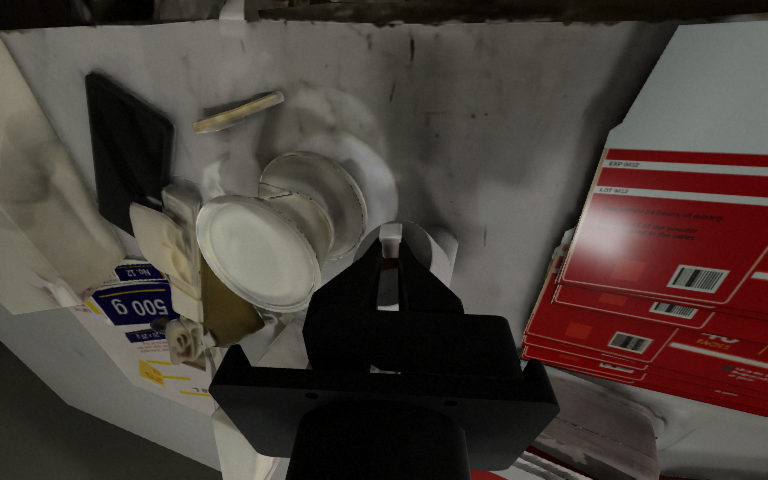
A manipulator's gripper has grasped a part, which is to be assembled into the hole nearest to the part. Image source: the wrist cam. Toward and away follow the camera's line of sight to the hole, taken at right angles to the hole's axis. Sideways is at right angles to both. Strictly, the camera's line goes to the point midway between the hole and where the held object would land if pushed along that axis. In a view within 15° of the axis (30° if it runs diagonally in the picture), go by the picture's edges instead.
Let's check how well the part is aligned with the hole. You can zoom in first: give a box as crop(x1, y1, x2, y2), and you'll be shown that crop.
crop(320, 190, 430, 300)
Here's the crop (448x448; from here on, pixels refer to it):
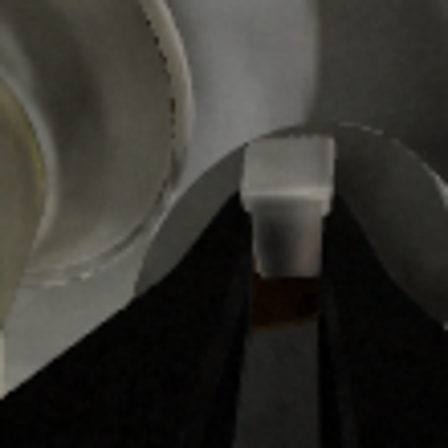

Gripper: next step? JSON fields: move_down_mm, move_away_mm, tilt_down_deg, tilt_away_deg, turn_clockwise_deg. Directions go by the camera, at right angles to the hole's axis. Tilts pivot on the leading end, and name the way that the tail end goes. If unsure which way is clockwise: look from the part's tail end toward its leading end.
{"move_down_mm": 5.1, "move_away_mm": 1.3, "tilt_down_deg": 20, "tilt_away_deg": 19, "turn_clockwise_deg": -1}

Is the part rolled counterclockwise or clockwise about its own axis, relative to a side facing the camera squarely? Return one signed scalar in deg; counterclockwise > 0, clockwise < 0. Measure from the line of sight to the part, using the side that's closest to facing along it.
-5.5

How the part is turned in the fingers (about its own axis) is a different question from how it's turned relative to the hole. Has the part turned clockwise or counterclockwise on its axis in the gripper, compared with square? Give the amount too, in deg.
clockwise, 0.7 degrees

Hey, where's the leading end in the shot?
(289, 253)

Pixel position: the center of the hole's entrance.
(282, 288)

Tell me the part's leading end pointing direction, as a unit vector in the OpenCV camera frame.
[0.04, 0.49, 0.87]

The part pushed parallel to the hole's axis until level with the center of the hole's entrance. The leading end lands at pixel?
(306, 266)

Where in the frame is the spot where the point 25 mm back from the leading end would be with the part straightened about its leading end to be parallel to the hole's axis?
(202, 186)
